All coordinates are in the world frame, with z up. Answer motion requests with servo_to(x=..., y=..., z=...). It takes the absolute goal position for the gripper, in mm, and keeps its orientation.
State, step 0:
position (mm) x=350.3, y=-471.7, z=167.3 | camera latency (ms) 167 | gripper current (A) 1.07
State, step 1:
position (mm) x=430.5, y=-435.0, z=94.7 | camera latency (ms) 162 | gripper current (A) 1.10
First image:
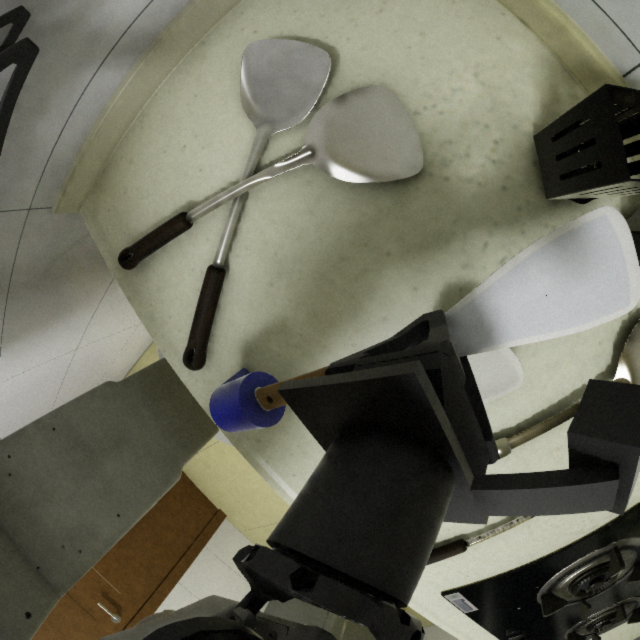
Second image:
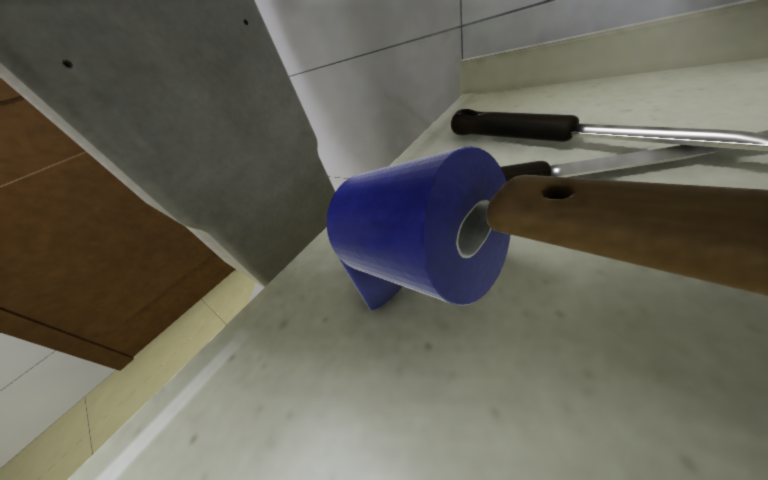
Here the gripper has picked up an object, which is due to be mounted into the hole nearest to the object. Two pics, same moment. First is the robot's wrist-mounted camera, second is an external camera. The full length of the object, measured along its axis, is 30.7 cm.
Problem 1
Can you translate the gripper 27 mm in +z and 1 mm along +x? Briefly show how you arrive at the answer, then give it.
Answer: Now at x=430.5, y=-435.0, z=94.7
Move by x=1.0, y=0.0, z=27.0
x: 430.5 + 1.0 = 431.5
y: -435.0 + 0.0 = -435.0
z: 94.7 + 27.0 = 121.7
So: servo_to(x=431.5, y=-435.0, z=121.7)
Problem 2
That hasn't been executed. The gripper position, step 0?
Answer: x=350.3, y=-471.7, z=167.3
